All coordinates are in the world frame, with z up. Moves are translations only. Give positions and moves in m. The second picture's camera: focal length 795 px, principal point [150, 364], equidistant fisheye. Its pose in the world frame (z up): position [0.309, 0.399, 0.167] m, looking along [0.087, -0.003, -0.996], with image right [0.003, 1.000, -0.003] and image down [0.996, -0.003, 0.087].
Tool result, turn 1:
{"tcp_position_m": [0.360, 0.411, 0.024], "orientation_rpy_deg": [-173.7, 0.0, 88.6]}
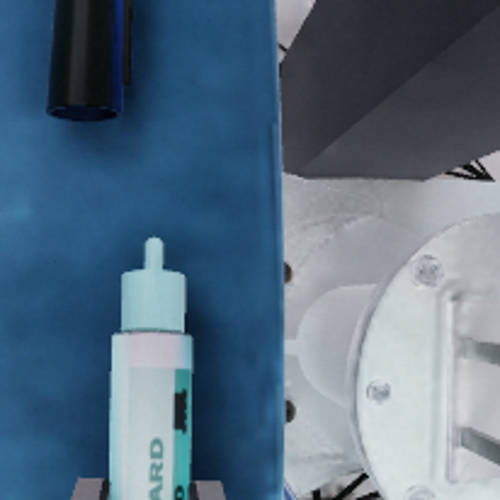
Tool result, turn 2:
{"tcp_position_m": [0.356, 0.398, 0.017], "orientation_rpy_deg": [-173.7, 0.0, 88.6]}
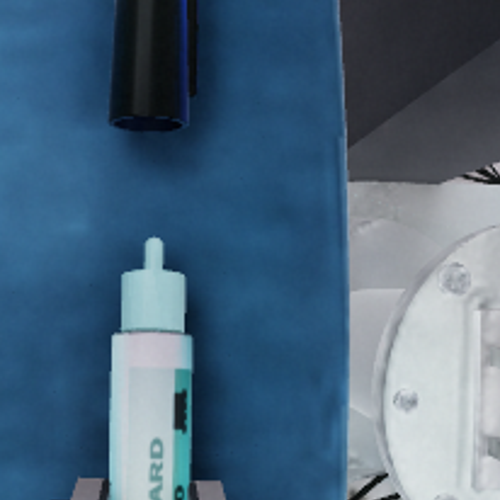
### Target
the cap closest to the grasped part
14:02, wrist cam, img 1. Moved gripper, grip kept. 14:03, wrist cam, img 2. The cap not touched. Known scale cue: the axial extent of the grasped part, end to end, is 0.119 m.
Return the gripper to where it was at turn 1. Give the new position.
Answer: [0.360, 0.411, 0.024]
